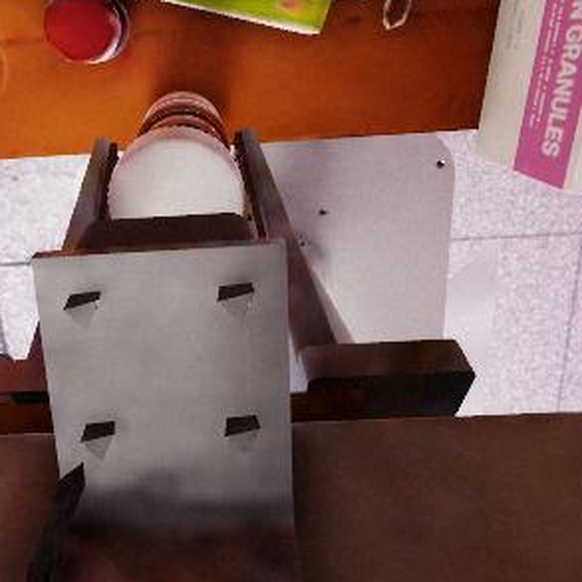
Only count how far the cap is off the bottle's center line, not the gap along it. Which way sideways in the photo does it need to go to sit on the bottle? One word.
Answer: right

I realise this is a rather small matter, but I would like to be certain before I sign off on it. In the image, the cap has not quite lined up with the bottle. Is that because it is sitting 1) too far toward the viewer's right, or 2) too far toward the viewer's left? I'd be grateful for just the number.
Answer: 2
